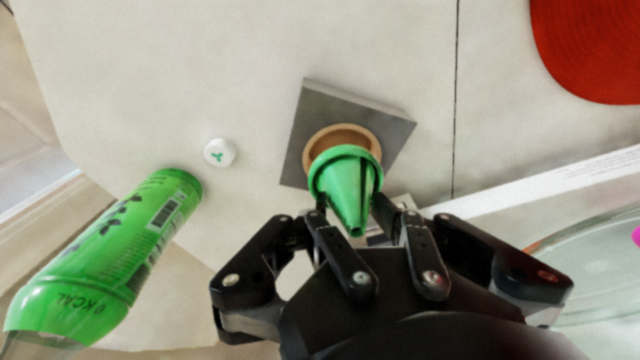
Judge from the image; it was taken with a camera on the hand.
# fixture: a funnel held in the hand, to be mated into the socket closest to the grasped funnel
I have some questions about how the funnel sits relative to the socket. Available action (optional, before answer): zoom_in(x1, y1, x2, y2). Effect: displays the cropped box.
zoom_in(230, 60, 430, 260)
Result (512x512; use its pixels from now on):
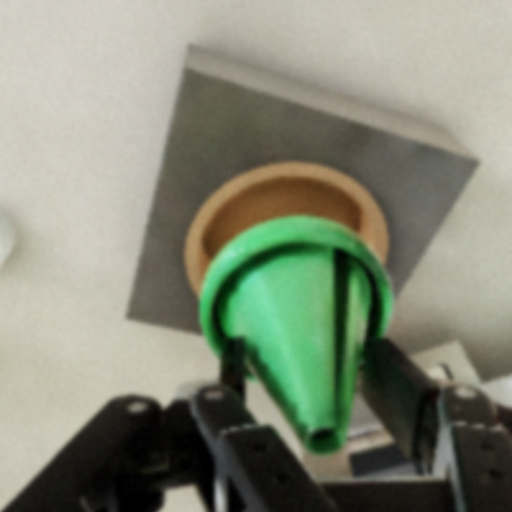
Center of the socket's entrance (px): (286, 259)
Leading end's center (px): (293, 302)
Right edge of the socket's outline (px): (374, 241)
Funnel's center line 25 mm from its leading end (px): (301, 342)
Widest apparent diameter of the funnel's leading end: 187 px
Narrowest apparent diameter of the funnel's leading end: 155 px
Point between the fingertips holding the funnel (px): (302, 361)
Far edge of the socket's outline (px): (298, 325)
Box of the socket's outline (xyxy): [198, 176, 375, 327]
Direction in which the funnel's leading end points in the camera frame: [-0.02, -0.55, 0.84]
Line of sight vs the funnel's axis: 34 degrees
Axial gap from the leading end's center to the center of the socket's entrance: 20 mm
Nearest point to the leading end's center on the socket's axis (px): (291, 288)
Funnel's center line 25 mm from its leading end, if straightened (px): (301, 346)

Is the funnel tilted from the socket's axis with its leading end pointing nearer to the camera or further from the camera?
Further

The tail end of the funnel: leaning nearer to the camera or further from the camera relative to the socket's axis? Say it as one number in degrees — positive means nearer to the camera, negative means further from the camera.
4

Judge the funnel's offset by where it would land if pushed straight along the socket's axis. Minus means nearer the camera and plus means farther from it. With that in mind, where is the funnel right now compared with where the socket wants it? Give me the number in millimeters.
+6 mm

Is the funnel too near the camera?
No
